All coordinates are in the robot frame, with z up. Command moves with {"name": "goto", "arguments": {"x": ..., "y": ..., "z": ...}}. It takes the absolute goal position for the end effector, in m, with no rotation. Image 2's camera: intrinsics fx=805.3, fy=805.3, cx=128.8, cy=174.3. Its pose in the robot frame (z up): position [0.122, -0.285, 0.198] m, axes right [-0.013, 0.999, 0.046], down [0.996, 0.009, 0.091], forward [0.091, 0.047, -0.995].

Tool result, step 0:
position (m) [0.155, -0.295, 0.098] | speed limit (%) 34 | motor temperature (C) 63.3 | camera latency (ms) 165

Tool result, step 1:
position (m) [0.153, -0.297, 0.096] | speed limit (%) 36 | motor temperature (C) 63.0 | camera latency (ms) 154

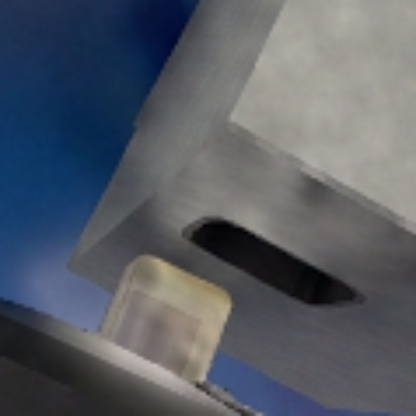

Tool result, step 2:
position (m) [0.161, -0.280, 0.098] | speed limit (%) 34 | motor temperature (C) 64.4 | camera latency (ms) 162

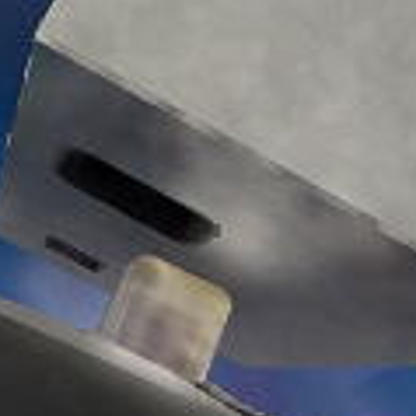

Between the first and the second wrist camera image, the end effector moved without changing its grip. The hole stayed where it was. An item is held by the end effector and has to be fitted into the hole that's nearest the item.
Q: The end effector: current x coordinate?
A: 0.161
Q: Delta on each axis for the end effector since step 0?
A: [0.006, 0.015, 0.000]
